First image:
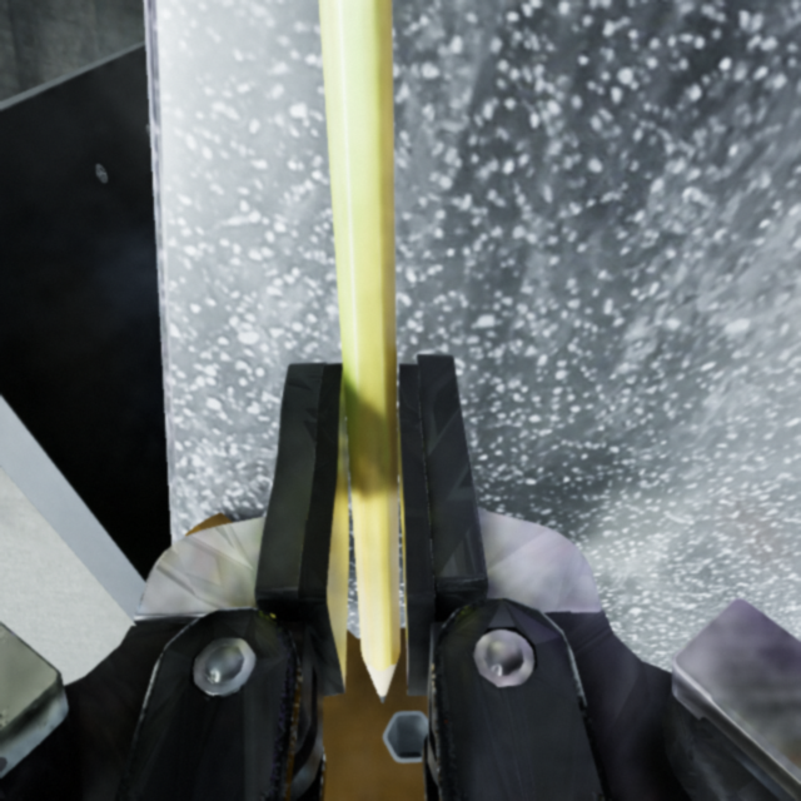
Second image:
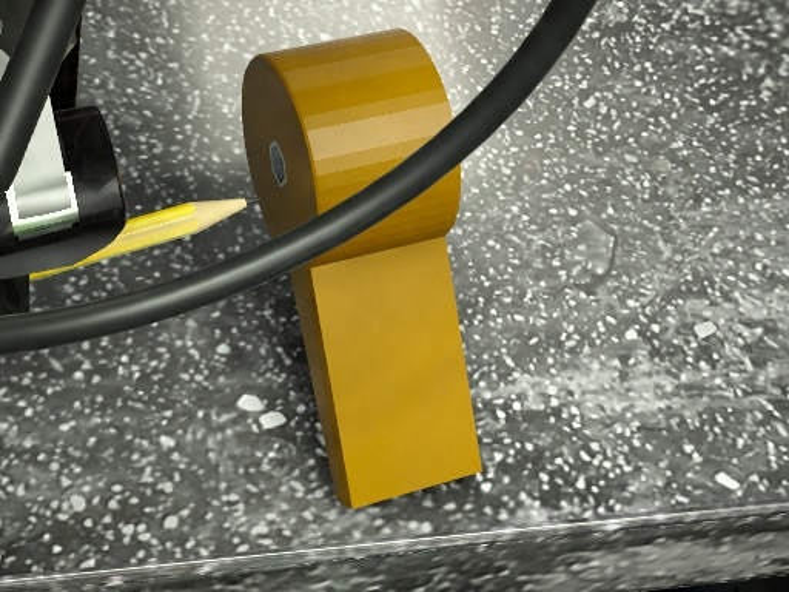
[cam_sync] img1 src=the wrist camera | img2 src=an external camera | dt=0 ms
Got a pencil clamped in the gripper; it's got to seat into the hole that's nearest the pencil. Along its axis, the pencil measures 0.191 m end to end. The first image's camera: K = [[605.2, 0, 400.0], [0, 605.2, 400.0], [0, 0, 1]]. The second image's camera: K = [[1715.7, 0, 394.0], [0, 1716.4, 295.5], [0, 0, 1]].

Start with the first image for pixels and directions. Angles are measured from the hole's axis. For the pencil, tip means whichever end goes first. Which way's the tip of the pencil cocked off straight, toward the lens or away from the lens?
Toward

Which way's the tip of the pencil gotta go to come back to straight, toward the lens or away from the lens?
Away

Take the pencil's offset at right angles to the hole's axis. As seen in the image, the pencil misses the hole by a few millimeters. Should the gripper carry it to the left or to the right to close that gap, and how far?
To the right, 5 mm

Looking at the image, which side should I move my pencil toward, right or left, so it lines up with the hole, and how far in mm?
Right, 5 mm

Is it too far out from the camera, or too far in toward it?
Too far out from the camera, 4 mm.

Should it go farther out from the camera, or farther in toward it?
Farther in toward the camera, 4 mm.
